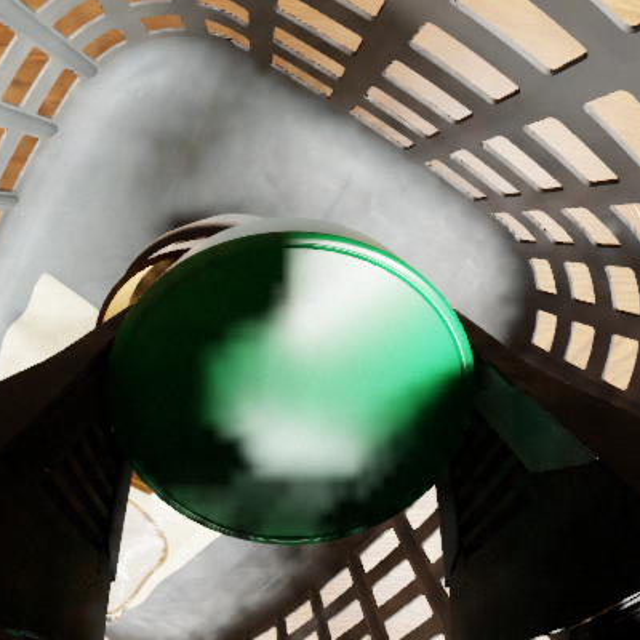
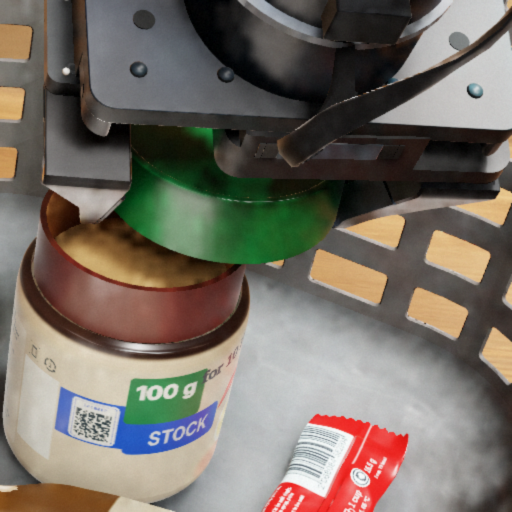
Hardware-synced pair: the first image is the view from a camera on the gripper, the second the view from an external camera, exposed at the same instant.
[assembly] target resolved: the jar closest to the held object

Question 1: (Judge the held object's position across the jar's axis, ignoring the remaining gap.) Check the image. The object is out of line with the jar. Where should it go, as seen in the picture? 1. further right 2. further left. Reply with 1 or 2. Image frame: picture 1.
2
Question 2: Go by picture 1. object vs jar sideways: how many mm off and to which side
18.7 mm, right
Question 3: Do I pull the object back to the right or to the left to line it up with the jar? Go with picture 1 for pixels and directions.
left
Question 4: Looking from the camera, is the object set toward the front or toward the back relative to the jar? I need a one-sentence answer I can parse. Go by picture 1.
It is set toward the front.
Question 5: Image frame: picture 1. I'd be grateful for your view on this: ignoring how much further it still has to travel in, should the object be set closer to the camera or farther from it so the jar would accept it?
farther
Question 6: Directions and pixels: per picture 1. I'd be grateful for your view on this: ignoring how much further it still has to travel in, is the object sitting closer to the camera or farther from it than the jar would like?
closer
